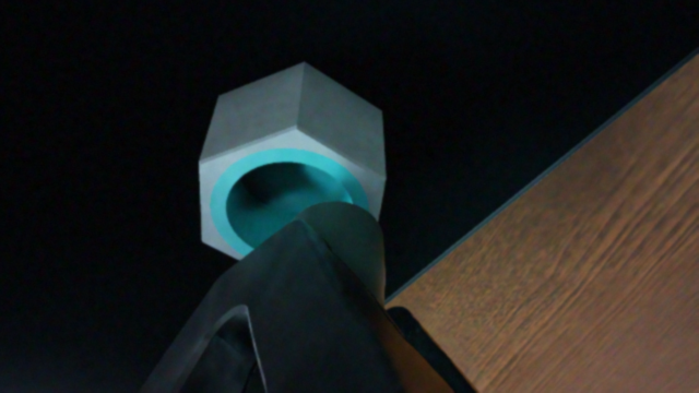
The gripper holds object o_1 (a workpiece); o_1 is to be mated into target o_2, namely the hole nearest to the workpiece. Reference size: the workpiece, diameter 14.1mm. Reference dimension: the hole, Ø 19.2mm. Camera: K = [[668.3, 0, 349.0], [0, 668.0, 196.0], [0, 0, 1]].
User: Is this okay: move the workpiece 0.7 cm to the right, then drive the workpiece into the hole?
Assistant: Not yet. That move goes the wrong way. Tilt the workpiece's rear end 5° away from the viewer, pivoting on its leading end. Shift the workpiece 0.7 cm to the left. Then guide it straight in.
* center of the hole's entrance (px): [290, 213]
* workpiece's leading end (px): [334, 238]
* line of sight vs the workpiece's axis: 38°
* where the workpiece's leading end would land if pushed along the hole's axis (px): [335, 215]
